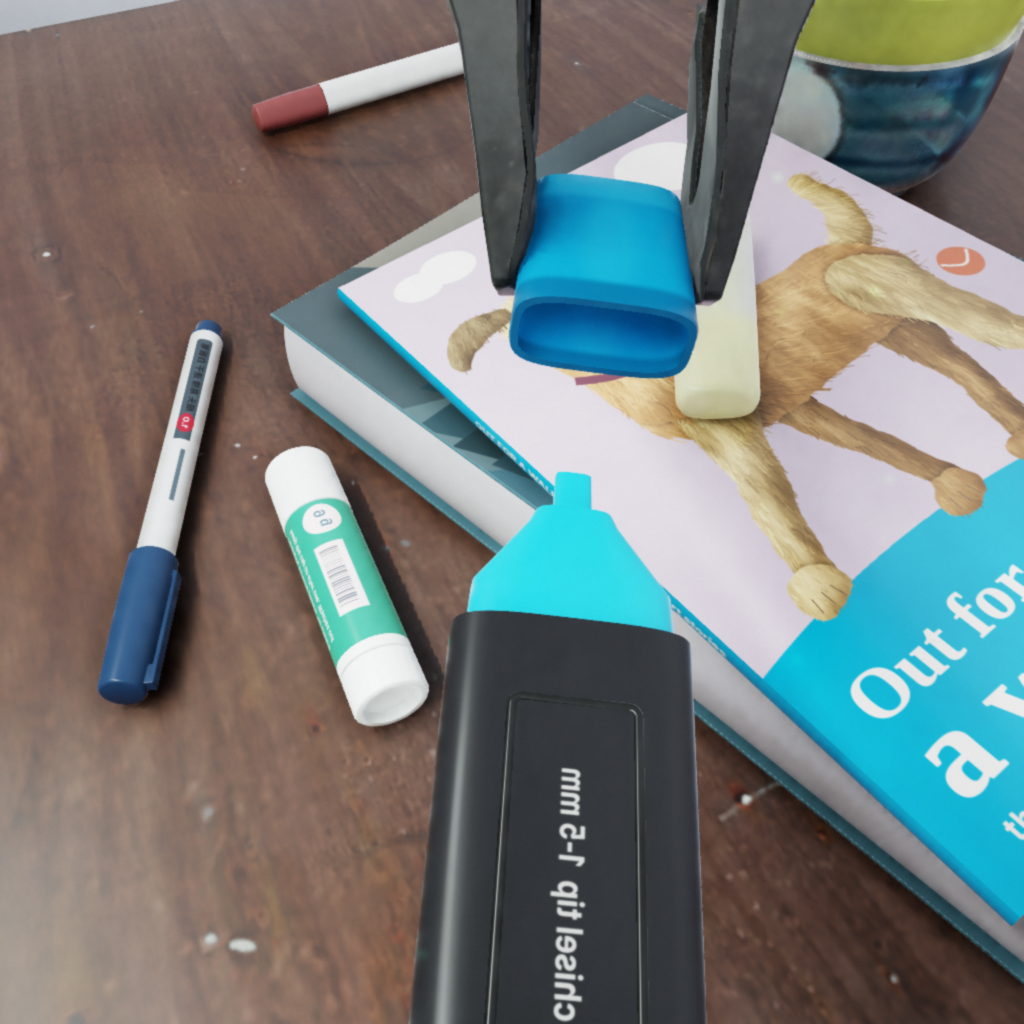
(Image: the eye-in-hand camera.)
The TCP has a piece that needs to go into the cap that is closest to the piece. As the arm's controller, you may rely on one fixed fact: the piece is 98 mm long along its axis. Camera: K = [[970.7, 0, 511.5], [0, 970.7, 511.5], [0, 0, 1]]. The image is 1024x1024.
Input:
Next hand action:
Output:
Swing the piece's rear end 2.3° toward the camera, pivoting on its leading end. Shift the piece 3.4 mm right. Then guide it straight in.
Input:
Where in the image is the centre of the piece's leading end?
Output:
[573, 473]
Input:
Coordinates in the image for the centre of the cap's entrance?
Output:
[602, 338]
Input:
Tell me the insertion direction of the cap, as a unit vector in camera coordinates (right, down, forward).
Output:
[0.07, -0.78, 0.62]
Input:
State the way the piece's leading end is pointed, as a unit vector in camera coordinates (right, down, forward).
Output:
[0.06, -0.80, 0.59]
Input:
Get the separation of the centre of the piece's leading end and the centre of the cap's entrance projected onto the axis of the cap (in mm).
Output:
25.5 mm
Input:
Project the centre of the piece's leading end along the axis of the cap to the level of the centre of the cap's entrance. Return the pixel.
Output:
[578, 340]
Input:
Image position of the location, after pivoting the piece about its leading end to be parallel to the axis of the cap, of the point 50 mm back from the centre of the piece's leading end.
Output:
[557, 862]
